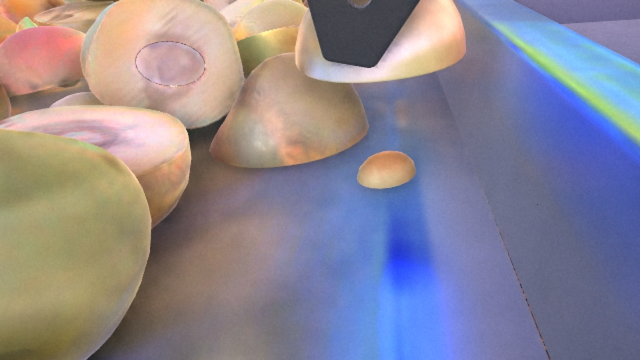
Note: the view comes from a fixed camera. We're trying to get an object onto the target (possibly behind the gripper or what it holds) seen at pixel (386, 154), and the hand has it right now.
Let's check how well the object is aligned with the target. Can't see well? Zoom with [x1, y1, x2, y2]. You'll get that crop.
[240, 0, 490, 250]
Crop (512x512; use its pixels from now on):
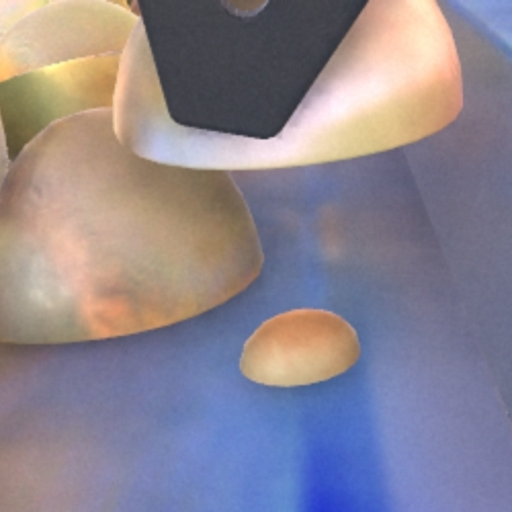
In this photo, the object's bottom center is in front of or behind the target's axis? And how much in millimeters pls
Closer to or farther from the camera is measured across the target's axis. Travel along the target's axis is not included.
Behind, 5 mm
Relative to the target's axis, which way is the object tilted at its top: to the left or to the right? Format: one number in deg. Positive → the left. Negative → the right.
2
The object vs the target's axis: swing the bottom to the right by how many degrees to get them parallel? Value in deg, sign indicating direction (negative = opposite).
-2
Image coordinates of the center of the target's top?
[300, 317]
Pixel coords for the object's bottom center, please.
[279, 112]
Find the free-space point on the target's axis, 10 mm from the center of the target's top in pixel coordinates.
[301, 267]
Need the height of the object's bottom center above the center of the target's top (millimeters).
36 mm
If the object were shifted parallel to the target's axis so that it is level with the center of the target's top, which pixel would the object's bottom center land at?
[281, 303]
